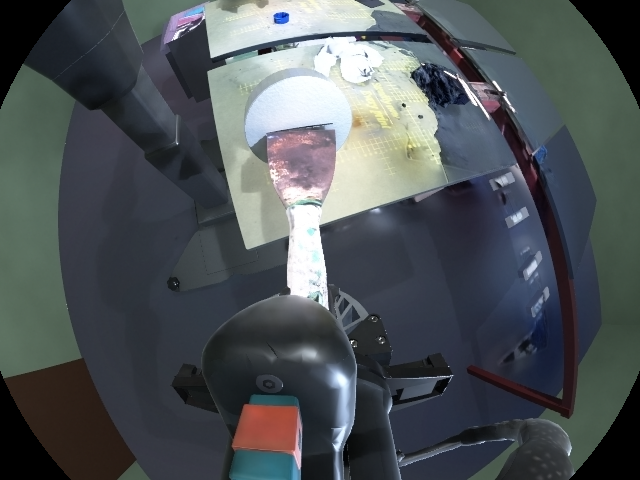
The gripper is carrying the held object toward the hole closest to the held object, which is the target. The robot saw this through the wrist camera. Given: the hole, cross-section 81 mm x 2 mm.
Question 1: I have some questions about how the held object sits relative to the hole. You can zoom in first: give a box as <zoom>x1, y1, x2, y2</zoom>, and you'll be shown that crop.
<zoom>210, 70, 460, 320</zoom>
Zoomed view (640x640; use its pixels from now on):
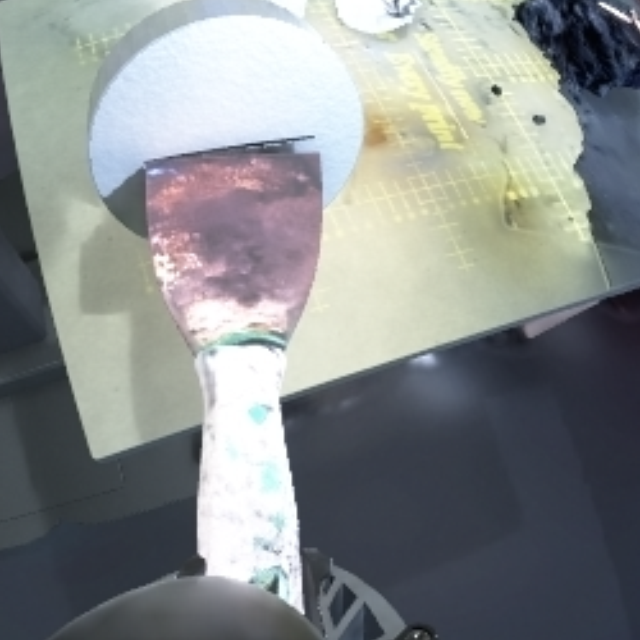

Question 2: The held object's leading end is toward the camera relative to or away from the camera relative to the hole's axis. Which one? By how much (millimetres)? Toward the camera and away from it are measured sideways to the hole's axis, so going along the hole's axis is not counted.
away, 0.2 mm

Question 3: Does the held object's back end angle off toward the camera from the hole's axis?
no

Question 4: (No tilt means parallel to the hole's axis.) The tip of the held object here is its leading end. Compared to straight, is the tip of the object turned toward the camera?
Yes

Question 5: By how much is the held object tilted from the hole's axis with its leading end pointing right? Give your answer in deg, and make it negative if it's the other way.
+12

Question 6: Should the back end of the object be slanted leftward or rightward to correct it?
It should be slanted rightward.
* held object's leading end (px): [233, 155]
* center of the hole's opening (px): [230, 147]
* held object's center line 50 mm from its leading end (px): [235, 237]
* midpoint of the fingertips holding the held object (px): [250, 572]
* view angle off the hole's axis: 31°
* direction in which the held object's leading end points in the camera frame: [-0.07, -0.93, 0.35]
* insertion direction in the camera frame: [-0.24, -0.82, 0.52]
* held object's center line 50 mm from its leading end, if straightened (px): [255, 217]
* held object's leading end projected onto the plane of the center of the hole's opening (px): [230, 148]
